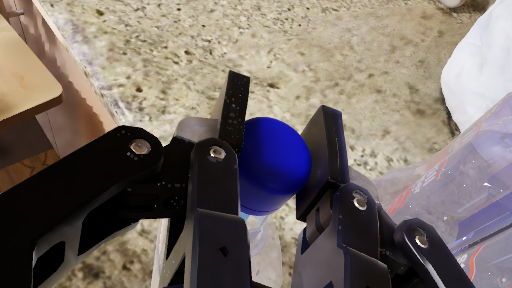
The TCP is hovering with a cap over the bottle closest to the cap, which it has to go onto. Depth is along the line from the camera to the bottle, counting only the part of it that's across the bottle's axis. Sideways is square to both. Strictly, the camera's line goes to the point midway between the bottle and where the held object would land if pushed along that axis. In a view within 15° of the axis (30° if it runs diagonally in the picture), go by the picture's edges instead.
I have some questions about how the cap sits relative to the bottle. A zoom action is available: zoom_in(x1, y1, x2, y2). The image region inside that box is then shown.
zoom_in(170, 138, 320, 288)
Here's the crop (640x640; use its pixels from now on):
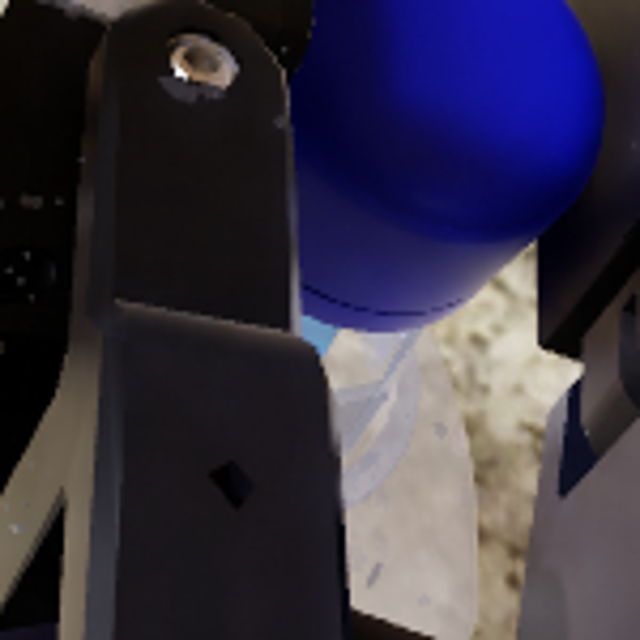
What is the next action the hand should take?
Swing the cap's rear end 7° to the left and 4° nearer to the camera, pivoting on its lower end. Shift the cap 1.9 mm to the right and 1.4 mm further from the camera. Then slide it straight on.
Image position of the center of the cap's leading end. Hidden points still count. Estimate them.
(350, 172)
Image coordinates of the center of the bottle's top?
(311, 295)
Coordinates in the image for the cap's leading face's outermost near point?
(282, 307)
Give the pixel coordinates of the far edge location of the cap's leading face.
(410, 54)
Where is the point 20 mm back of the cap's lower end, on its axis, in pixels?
(450, 50)
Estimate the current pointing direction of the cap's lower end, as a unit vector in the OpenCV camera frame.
[-0.38, 0.53, 0.76]
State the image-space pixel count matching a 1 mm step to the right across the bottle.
10.3
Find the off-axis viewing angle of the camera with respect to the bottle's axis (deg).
28°
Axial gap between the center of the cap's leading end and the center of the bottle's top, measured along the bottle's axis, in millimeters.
25.6 mm
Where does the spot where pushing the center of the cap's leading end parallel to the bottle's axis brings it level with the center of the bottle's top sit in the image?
(288, 298)
